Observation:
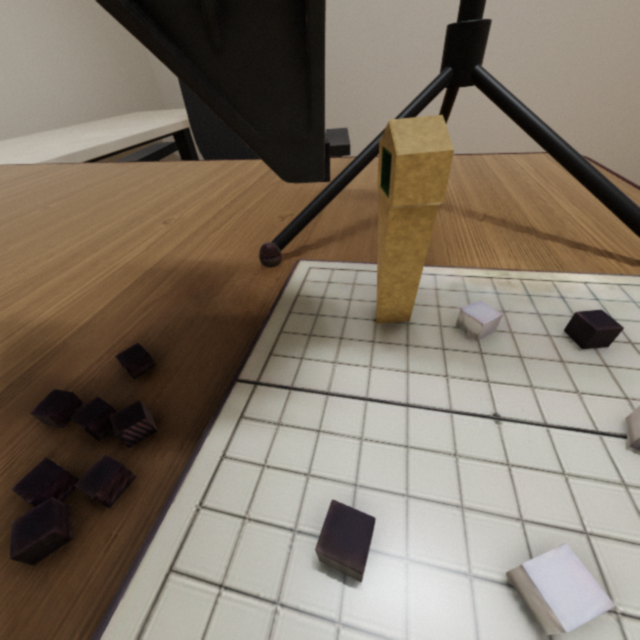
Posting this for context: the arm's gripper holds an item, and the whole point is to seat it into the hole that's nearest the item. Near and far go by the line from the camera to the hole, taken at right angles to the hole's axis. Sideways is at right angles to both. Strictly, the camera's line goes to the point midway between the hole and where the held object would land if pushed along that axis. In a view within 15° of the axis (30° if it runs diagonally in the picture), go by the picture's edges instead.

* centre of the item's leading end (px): (329, 159)
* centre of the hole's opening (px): (385, 171)
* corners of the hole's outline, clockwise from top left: (382, 148), (391, 156), (388, 195), (380, 185)
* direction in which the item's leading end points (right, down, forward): [1.00, -0.06, 0.01]
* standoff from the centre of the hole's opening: 17.5 mm
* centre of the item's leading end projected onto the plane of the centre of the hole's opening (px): (385, 153)
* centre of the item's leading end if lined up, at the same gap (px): (330, 177)
